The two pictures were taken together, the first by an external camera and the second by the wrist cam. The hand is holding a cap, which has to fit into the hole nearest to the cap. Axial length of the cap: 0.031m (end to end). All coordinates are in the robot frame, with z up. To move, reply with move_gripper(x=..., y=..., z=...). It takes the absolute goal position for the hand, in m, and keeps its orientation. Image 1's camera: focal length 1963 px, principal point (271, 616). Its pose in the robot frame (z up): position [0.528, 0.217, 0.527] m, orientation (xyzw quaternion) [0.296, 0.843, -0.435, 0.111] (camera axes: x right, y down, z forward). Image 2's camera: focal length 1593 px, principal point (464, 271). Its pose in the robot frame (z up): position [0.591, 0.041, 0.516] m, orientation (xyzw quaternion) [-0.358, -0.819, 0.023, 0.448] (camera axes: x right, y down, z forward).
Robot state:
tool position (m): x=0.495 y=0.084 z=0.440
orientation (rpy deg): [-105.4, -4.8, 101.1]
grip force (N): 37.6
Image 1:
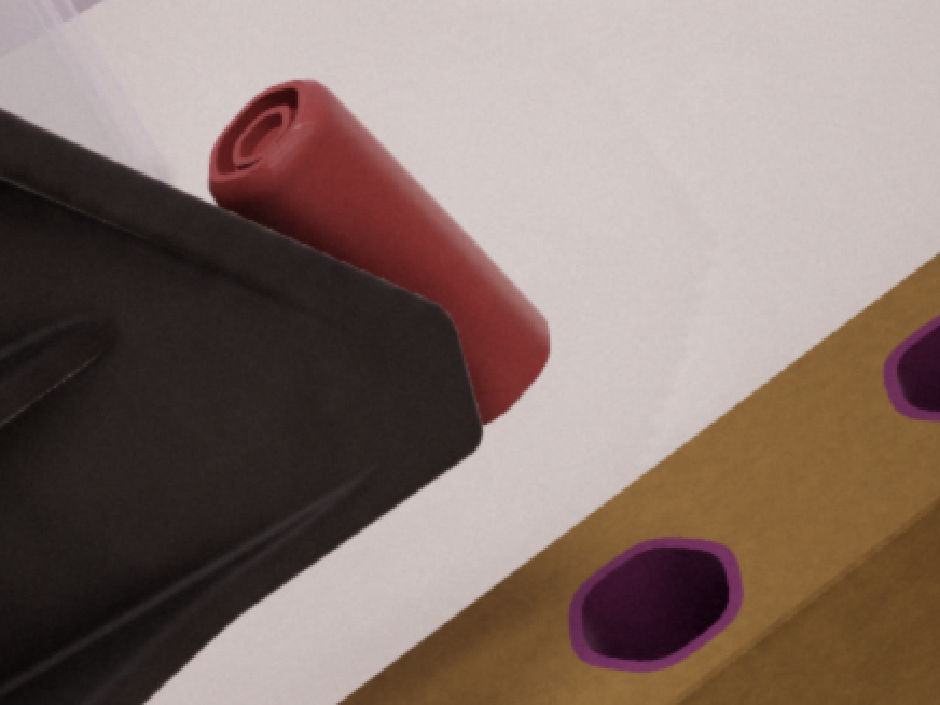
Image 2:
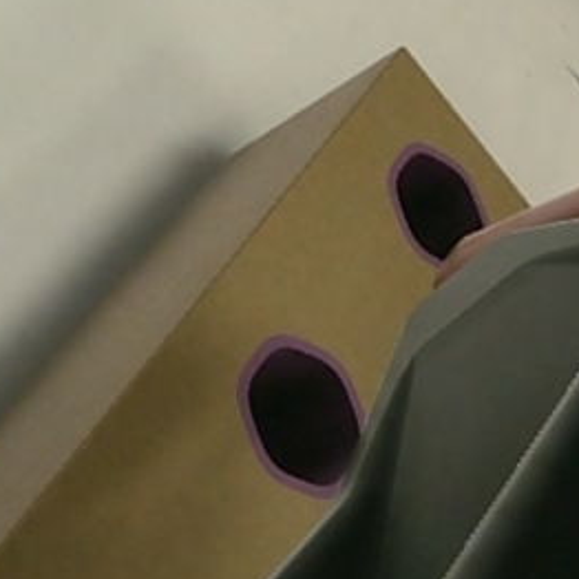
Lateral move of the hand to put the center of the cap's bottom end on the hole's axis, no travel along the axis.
move_gripper(x=0.492, y=0.087, z=0.440)
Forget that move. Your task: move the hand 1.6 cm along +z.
move_gripper(x=0.495, y=0.084, z=0.456)
